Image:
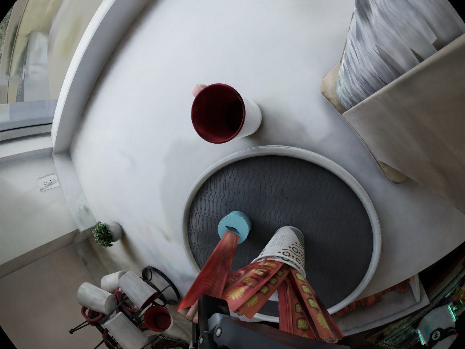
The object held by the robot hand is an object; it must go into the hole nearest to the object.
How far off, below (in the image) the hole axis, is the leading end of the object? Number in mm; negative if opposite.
4.6
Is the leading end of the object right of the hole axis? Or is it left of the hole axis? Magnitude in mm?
Right, 0.9 mm
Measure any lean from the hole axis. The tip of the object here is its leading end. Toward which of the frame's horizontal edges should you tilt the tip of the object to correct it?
Toward the bottom edge
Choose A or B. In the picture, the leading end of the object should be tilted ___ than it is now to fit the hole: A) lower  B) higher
A
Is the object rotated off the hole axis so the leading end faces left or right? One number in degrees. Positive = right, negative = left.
-1
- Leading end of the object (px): (233, 232)
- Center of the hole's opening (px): (233, 230)
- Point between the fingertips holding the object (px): (208, 304)
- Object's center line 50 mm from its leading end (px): (229, 241)
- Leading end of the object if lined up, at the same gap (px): (232, 230)
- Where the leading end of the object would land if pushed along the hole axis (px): (233, 232)
